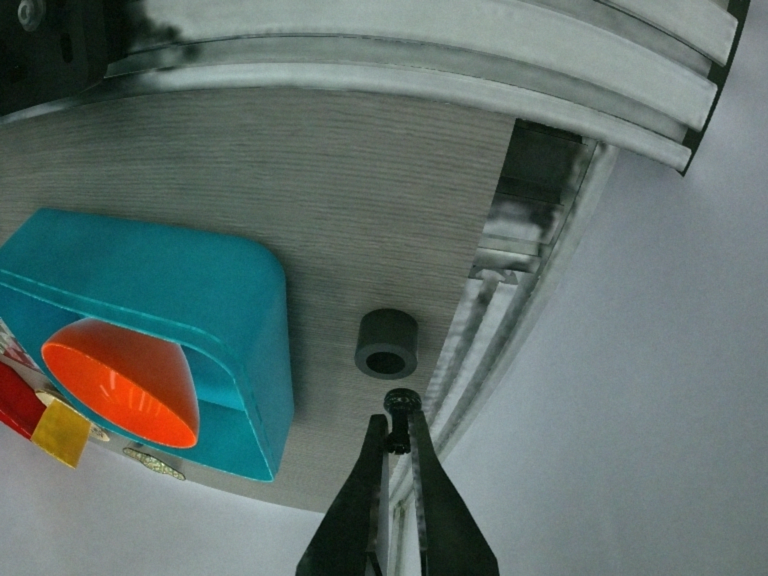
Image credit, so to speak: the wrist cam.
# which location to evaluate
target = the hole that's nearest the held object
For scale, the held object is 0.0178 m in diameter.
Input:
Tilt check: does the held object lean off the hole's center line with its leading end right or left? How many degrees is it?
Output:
right, 1°
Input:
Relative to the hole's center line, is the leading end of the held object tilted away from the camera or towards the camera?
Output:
away
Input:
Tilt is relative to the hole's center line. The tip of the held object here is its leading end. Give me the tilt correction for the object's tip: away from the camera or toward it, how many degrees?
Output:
Toward the camera, 6°
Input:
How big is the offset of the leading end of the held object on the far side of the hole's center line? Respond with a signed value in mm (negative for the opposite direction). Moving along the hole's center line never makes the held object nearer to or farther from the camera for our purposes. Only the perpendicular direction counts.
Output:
3
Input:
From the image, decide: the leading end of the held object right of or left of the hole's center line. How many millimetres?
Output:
right, 10 mm
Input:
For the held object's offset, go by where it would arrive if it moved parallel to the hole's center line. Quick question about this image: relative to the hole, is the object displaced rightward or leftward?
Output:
It's displaced rightward.
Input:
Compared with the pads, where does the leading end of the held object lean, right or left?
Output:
right
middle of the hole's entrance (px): (385, 363)
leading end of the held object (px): (403, 398)
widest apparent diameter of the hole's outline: 39 px
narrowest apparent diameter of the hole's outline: 22 px
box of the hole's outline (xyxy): [366, 351, 405, 374]
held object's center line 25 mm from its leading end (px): (398, 445)
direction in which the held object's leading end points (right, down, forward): [0.11, -0.61, 0.79]
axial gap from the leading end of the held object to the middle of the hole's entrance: 17 mm
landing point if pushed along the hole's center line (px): (405, 368)
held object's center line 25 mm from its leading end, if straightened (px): (399, 447)
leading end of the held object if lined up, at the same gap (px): (382, 393)
